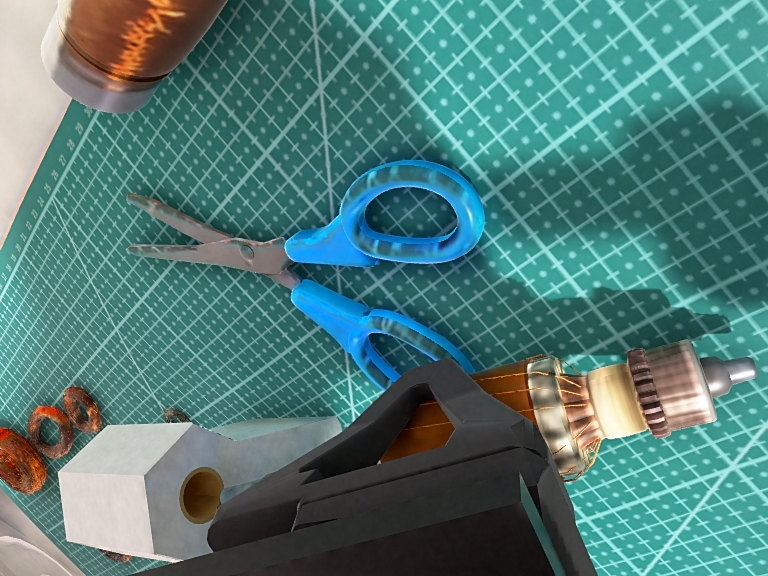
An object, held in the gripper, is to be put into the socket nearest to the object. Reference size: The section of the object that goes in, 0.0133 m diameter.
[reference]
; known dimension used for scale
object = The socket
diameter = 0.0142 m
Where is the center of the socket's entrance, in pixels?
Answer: (202, 495)

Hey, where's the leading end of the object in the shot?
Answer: (224, 498)

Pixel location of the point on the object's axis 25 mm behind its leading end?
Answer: (294, 481)

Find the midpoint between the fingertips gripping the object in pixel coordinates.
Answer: (458, 414)

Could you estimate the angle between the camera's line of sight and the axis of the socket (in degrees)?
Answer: 38

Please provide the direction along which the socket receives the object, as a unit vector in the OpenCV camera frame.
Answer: [-0.78, 0.13, 0.61]

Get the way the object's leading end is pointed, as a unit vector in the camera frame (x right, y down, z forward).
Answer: [-0.89, 0.30, 0.33]

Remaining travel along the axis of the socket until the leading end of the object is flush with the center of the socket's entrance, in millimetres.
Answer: 6 mm

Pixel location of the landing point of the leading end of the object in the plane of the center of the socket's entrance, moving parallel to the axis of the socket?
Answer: (212, 497)

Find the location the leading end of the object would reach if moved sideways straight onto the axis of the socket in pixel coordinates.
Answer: (214, 495)

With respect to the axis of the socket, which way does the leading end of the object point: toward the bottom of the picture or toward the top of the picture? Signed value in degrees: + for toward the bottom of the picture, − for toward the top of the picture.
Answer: 14

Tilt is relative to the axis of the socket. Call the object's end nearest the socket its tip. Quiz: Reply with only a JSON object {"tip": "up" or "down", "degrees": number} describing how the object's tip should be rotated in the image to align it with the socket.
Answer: {"tip": "up", "degrees": 14}

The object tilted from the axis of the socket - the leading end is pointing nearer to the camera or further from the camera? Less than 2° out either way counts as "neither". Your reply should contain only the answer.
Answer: nearer

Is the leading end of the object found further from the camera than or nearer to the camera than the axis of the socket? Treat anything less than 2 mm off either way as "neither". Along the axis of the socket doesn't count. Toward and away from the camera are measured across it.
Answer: further

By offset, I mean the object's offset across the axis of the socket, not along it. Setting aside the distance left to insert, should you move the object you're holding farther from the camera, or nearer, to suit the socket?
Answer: Nearer
